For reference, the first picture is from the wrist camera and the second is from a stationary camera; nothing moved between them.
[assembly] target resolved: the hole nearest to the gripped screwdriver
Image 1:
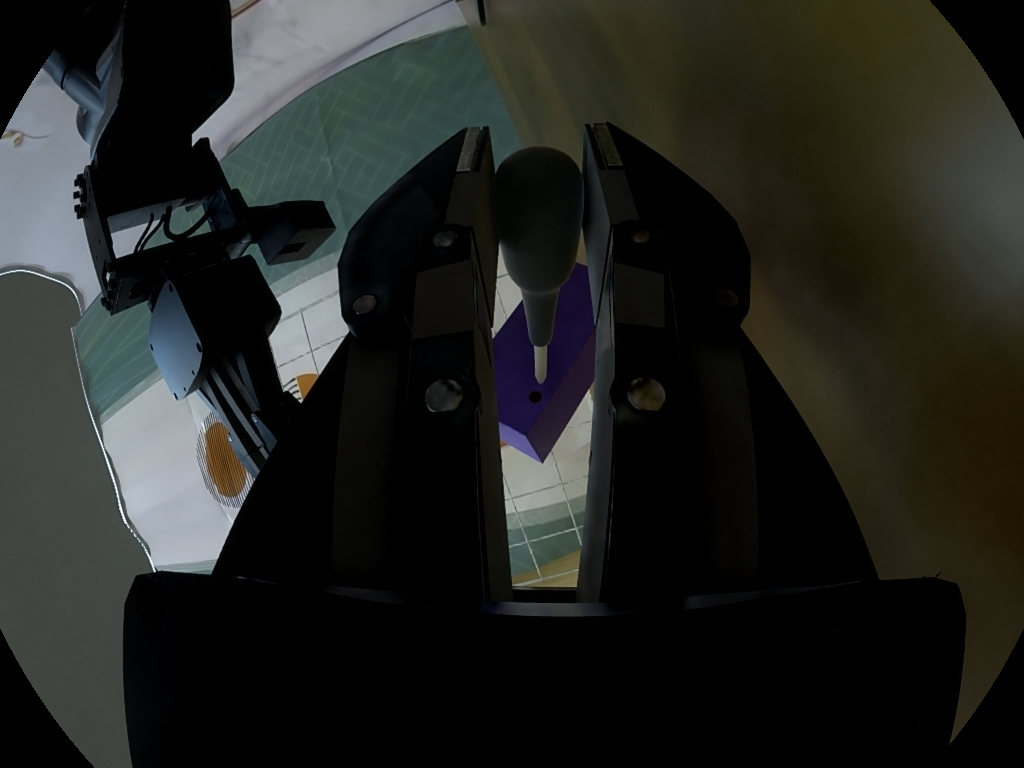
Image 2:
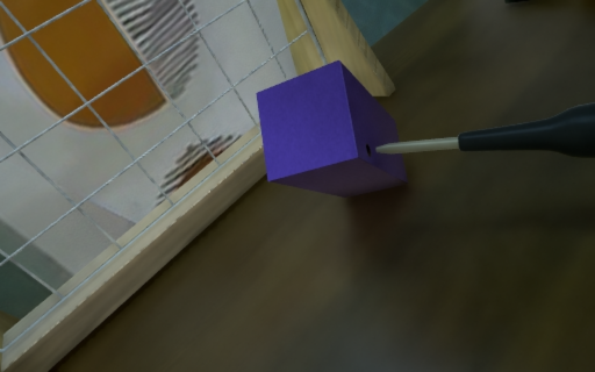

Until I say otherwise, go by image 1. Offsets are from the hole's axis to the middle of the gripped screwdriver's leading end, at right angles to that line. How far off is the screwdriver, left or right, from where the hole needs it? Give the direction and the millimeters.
4.8 mm right
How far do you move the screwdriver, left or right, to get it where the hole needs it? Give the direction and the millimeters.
4.8 mm left
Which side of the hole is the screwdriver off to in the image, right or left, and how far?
Right, 4.8 mm
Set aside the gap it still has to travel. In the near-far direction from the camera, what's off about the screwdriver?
It's too far from the camera.
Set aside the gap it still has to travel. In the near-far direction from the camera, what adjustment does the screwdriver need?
Move it nearer the camera.
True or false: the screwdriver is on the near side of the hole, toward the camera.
False
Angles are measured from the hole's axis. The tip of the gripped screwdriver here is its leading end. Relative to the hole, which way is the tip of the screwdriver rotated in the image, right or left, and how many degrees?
Left, 9 degrees
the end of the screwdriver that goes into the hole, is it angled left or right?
left
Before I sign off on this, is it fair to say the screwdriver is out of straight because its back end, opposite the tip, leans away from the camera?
No
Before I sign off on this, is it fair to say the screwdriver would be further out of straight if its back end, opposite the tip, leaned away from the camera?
No
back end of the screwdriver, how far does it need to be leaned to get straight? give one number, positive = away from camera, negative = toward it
+5°
